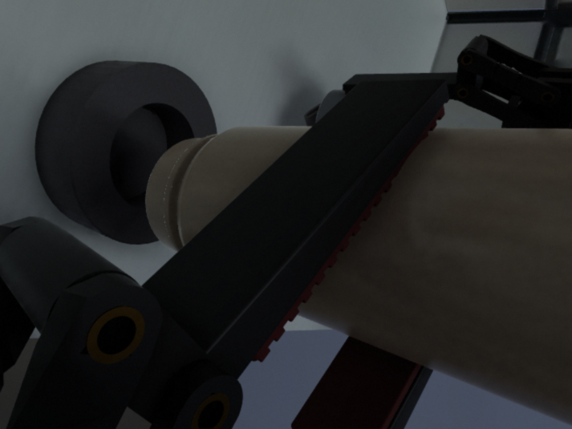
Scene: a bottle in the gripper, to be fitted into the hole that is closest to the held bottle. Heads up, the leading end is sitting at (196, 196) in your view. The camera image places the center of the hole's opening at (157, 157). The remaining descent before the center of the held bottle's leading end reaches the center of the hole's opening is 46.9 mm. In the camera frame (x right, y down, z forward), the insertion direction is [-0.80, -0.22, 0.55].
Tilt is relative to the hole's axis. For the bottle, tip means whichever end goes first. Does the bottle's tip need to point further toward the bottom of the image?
No
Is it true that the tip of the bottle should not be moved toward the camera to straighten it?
No
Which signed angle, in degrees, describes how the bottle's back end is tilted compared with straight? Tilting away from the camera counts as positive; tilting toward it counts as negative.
-9°
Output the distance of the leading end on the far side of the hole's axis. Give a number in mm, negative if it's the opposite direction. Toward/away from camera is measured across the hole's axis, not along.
-15
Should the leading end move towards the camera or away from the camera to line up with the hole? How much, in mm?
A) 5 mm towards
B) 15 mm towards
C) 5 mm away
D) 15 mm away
D
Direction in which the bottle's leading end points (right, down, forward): [-0.73, -0.13, 0.68]
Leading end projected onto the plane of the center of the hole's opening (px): (125, 174)
